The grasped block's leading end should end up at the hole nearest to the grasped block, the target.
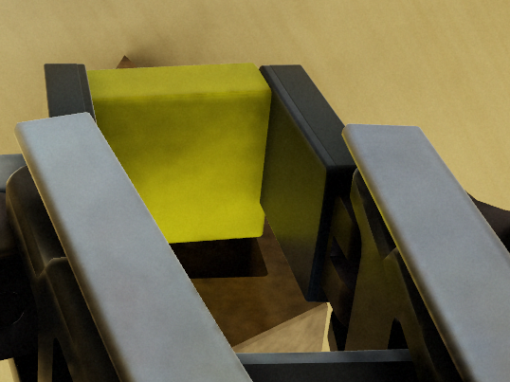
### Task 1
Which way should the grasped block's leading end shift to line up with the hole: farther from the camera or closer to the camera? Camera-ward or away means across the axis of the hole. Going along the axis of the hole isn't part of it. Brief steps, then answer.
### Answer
Leading end at (161, 225), hole at (164, 253)
Gap along the axis ≈ 5.4 mm
Pushed straight in, it lands at (160, 250)
Its miss has a component of 2.7 px farther from the camera
Scale that way ≈ 3.54 px/mm
Offset = 2.7 / 3.54 = 0.8 mm
So: closer

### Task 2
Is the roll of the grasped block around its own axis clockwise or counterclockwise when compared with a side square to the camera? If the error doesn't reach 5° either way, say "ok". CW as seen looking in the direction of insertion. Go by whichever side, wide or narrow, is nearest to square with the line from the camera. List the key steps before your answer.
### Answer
Across its leading end, its midline runs from (69, 231) to (251, 219)
Square to the camera, that would run from (68, 217) to (256, 233)
So it's rolled about 17° counterclockwise
So: counterclockwise

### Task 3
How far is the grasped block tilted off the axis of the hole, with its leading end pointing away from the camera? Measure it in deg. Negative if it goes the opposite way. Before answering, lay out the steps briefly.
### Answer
If it were straight, the grasped block would be seen about 54° from end-on
It's seen about 59° from end-on
Its tail end leans 59 - 54 = 5° farther from the camera, so its leading end points closer to the camera
So: -5

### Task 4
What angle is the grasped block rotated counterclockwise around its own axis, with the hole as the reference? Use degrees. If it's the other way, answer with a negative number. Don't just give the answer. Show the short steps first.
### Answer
Across its leading end, its midline runs from (69, 231) to (251, 219)
Matched to the hole, that would run from (67, 225) to (254, 225)
So it's rolled about 7° counterclockwise
So: 7

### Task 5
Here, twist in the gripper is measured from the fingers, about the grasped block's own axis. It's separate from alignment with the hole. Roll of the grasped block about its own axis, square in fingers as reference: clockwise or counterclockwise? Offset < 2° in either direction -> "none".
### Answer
counterclockwise
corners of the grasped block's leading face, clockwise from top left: (63, 213), (240, 201), (264, 238), (75, 252)
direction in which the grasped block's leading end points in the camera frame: [-0.01, 0.91, 0.41]
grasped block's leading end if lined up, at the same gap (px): (165, 228)
